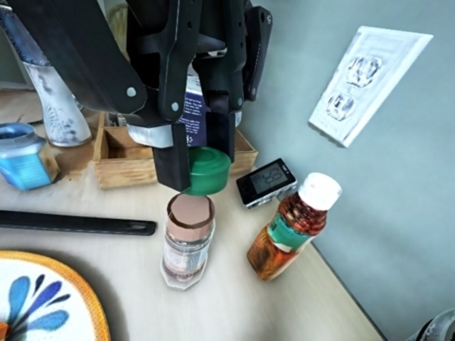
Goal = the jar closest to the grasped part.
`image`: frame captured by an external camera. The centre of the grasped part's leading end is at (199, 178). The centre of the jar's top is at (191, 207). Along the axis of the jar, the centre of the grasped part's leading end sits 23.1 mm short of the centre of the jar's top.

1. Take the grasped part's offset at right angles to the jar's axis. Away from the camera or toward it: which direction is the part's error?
Away from the camera.
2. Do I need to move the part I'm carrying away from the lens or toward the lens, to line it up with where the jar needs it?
I need to move it toward the lens.
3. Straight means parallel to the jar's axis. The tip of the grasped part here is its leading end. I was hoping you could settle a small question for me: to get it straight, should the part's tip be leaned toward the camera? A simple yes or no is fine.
No
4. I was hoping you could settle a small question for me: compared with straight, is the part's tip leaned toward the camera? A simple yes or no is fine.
Yes
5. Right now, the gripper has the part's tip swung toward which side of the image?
Right
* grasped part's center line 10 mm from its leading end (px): (199, 166)
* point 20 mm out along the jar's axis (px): (194, 188)
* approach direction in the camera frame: [-0.21, 0.76, 0.61]
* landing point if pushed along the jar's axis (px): (195, 200)
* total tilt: 11 degrees
